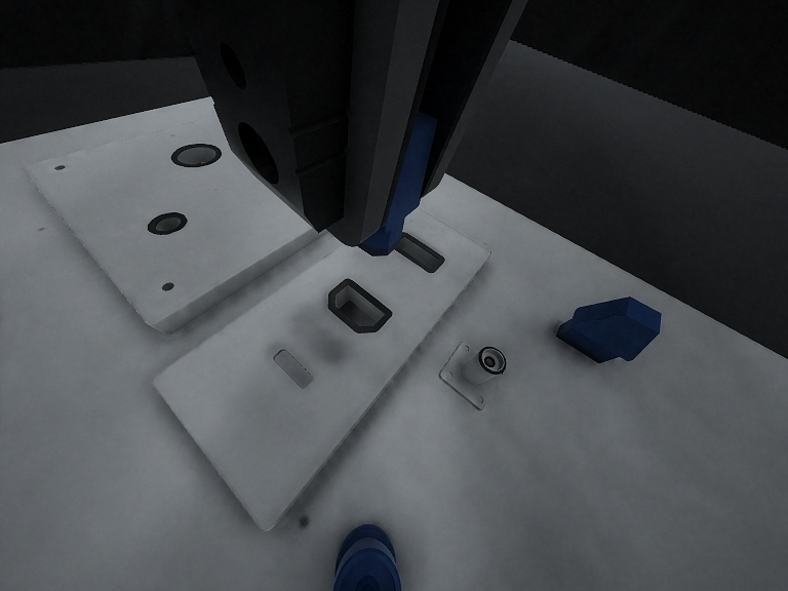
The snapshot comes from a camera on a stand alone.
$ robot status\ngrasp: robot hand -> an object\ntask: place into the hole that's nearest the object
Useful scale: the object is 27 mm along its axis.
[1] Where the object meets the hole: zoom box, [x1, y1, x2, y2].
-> [300, 180, 470, 350]
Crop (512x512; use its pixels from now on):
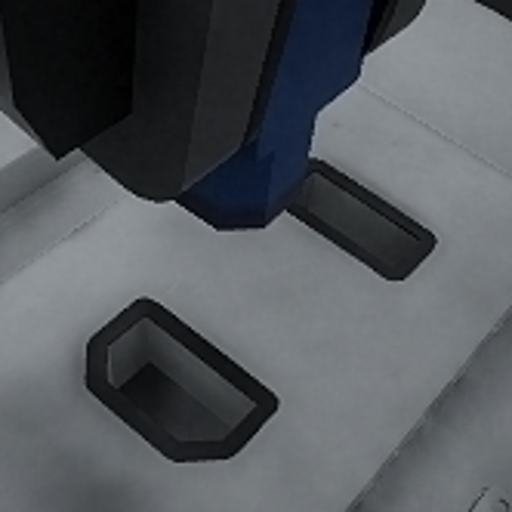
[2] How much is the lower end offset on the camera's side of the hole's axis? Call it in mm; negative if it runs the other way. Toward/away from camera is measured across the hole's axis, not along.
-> -3.1
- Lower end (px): [190, 166]
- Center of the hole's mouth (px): [172, 383]
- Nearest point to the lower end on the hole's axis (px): [164, 193]
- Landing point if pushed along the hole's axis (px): [189, 360]
